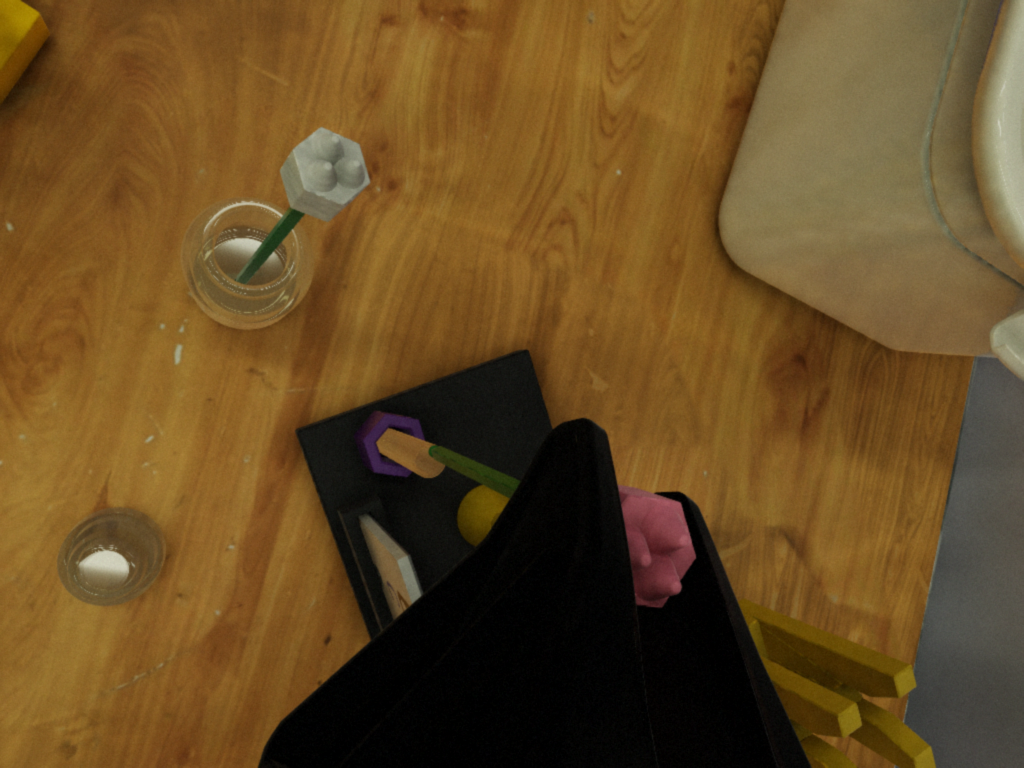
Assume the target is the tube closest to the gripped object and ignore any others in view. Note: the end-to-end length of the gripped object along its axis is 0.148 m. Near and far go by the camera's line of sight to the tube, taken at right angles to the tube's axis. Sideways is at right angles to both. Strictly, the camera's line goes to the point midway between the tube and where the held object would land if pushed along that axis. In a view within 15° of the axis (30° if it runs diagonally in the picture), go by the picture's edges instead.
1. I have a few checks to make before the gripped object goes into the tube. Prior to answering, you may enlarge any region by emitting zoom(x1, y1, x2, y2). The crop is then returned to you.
zoom(390, 400, 490, 500)
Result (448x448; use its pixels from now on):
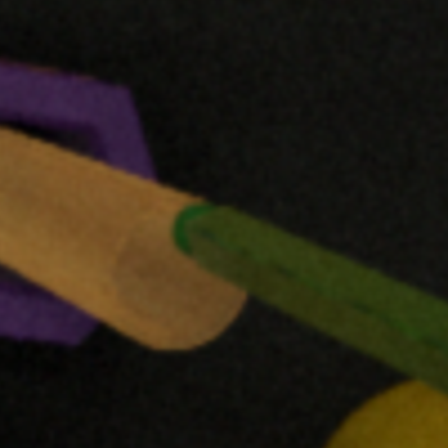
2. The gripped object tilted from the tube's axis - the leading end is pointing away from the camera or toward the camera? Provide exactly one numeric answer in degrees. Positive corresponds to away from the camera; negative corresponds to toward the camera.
0
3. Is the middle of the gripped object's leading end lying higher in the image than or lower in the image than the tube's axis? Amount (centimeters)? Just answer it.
higher, 0.4 cm
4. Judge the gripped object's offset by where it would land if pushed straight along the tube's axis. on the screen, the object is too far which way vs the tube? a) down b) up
b
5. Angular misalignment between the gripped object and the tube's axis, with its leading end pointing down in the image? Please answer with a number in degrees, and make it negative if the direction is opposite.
-1
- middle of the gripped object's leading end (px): (192, 227)
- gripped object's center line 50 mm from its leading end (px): (393, 322)
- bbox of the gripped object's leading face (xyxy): [167, 200, 218, 253]
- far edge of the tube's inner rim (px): (234, 297)
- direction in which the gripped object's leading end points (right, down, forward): [-0.37, -0.04, 0.93]
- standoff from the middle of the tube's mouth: 0.4 cm
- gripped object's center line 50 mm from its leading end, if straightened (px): (402, 311)
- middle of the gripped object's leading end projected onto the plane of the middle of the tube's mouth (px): (180, 222)
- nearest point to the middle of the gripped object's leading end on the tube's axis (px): (189, 279)
